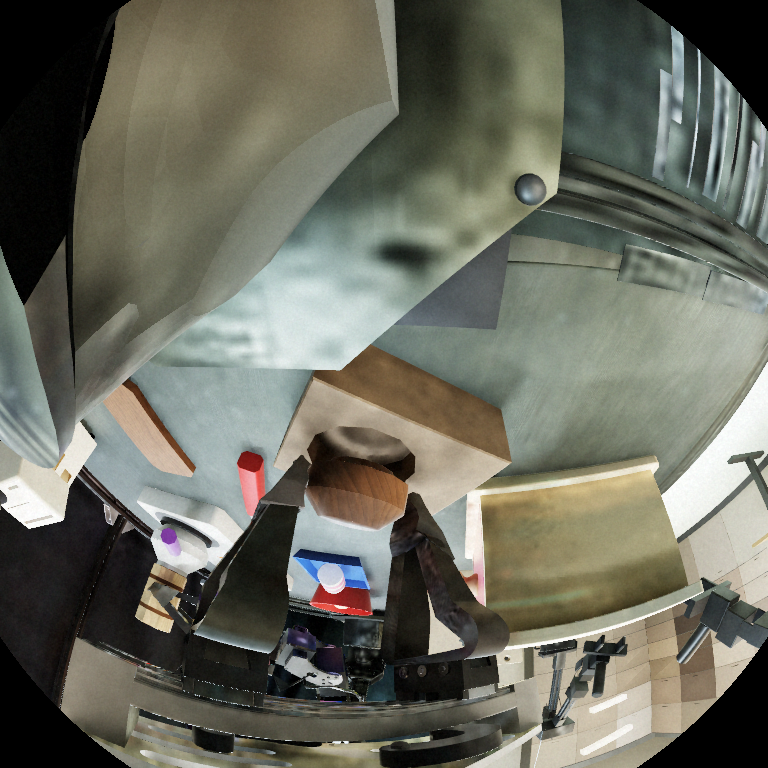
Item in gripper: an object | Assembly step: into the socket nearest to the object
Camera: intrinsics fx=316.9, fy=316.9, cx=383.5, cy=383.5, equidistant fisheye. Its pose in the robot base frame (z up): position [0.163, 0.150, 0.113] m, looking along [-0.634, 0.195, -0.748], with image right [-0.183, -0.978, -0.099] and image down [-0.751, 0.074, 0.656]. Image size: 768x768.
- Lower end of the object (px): (361, 469)
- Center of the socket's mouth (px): (361, 462)
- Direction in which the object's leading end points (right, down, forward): [0.20, -0.81, 0.55]
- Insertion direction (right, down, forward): [0.10, -0.66, 0.75]
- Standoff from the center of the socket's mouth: 0.004 m
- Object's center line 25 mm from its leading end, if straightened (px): (352, 520)
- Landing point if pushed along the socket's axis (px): (362, 462)
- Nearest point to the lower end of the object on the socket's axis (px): (359, 469)
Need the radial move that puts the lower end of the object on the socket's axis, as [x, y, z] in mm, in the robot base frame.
[-0.1, 0.9, 0.0]
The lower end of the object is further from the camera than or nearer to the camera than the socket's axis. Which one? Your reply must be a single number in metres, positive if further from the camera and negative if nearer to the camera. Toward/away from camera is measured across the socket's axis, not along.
0.000
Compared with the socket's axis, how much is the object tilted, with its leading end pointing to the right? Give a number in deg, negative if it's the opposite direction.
4
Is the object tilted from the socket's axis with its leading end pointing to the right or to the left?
Right
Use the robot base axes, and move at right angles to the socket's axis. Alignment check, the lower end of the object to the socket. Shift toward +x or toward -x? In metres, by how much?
0.000 m
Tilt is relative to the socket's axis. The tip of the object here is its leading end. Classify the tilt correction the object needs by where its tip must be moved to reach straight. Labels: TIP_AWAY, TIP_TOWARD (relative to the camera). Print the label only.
TIP_AWAY
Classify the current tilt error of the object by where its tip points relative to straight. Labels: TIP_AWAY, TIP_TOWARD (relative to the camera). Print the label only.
TIP_TOWARD
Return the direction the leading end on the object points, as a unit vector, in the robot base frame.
[0.23, -0.15, -0.96]
